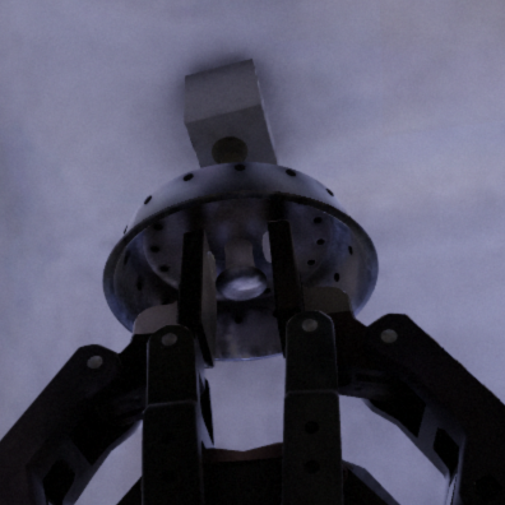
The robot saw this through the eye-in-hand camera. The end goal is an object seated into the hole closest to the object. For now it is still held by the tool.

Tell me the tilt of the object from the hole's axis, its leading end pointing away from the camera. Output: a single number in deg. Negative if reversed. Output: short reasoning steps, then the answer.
Leading end at (231,158)
50 mm back along its center line: (239,262)
If it were straight, that would be at (239,256)
The difference has a component of 6.9 px away from the camera
At about 2.24 px/mm, that's 6.9 / 2.24 = 3.1 mm
Its tail end leans asin(3.1 / 50) = 4° that way, so its leading end points toward the camera
=> -4
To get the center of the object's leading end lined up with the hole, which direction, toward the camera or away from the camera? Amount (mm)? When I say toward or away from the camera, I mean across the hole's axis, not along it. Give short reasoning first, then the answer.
Leading end at (231,158), hole at (229,151)
Gap along the axis ≈ 1.5 mm
Pushed straight in, it lands at (230,156)
Its miss has a component of 4.5 px away from the camera
Scale that way ≈ 2.17 px/mm
Offset = 4.5 / 2.17 = 2.1 mm
=> 2.1 mm toward
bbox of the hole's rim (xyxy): [211, 136, 248, 166]
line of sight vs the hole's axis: 36°
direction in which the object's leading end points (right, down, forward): [-0.01, -0.66, 0.75]
